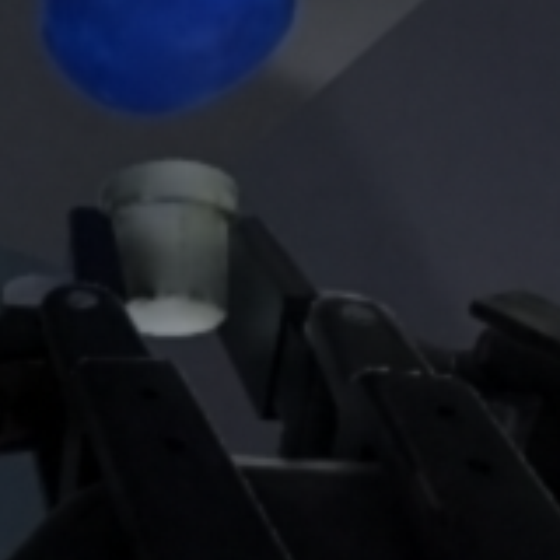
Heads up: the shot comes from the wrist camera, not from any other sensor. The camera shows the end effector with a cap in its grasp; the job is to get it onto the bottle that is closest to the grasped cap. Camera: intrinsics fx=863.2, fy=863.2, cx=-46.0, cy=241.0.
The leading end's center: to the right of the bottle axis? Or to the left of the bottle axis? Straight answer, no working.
Left
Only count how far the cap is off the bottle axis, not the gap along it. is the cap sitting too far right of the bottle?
no
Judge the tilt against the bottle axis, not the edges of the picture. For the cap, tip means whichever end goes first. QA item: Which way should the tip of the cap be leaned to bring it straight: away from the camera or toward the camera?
The tip should be leaned 8° away from the camera.
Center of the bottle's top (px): (175, 84)
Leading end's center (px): (166, 194)
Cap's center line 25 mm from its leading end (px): (169, 318)
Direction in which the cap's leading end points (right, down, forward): [0.08, -0.90, 0.43]
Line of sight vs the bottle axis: 46°
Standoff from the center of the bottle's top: 28.3 mm
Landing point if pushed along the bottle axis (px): (164, 83)
